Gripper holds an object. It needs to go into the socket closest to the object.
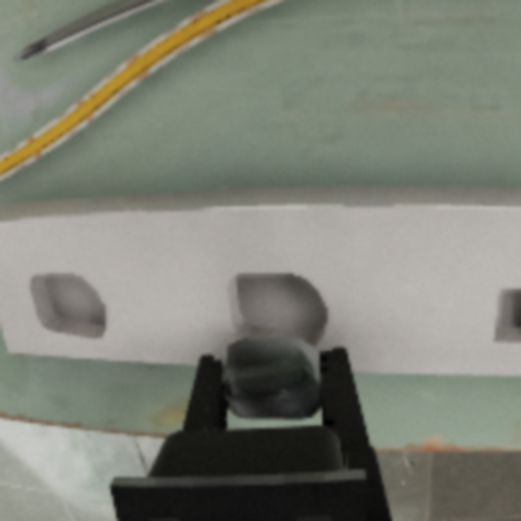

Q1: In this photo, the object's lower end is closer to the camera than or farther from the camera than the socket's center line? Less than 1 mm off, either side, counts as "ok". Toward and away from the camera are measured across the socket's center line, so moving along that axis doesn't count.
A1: farther

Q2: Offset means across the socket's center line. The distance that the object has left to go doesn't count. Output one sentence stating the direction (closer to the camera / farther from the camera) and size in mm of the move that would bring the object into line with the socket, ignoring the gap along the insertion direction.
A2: Move it 13.0 mm closer to the camera.

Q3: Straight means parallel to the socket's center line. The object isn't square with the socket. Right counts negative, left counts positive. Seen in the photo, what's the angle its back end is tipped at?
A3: -14°

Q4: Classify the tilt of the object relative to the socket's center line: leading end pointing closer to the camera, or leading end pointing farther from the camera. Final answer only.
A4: closer

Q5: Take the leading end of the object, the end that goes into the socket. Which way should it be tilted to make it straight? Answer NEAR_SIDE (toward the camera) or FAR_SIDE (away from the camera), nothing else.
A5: FAR_SIDE

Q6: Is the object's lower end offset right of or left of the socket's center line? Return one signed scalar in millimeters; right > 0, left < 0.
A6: 4.9

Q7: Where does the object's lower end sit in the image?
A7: [275, 363]

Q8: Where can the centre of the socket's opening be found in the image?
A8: [278, 311]

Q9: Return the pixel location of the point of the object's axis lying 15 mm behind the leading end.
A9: [276, 400]

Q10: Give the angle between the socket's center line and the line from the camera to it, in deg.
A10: 29°

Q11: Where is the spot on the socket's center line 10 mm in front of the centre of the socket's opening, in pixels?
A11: [270, 328]

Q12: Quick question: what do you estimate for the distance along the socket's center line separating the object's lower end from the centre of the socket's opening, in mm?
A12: 5.2 mm

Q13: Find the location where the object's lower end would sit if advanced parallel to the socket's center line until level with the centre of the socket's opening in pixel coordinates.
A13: [279, 353]
